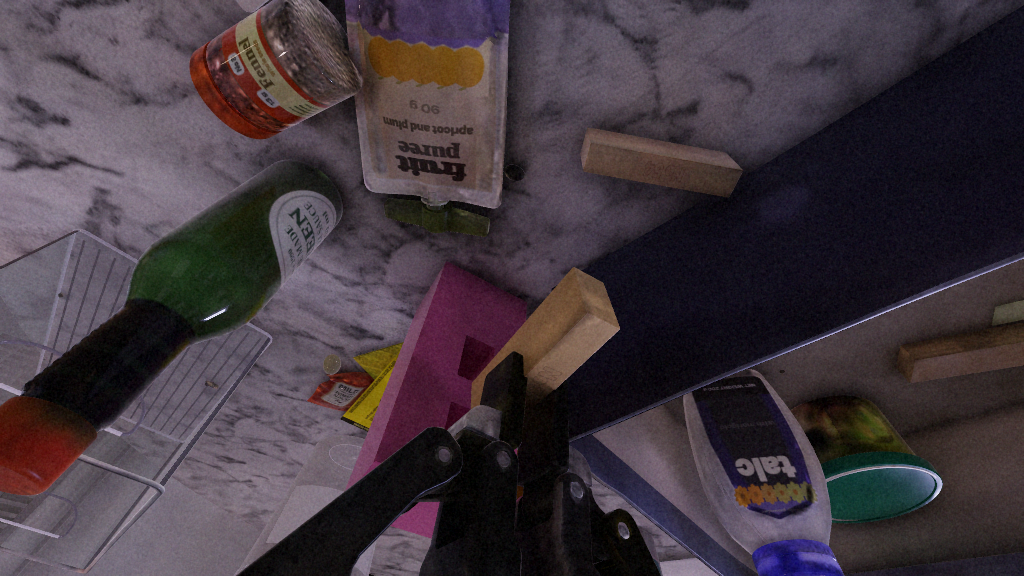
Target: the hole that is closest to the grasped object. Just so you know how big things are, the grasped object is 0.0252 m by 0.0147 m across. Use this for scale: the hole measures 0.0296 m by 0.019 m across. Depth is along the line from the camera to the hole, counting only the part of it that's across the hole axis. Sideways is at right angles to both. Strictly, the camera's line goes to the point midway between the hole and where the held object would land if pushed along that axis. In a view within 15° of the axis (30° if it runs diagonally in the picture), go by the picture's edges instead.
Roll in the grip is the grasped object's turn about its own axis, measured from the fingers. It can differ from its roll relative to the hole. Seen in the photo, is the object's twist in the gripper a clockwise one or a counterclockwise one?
It's a counterclockwise twist.
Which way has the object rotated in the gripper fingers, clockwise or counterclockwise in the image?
Counterclockwise
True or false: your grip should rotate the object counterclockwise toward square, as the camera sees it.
False
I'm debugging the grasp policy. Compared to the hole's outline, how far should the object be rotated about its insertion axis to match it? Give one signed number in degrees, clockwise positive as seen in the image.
6°
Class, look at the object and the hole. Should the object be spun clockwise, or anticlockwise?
clockwise
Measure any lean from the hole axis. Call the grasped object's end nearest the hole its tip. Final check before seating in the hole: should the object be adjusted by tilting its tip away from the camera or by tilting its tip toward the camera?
It should be adjusted by tilting its tip 4° away from the camera.
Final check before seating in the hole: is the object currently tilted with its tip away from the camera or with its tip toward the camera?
It is tilted with its tip 4° toward the camera.
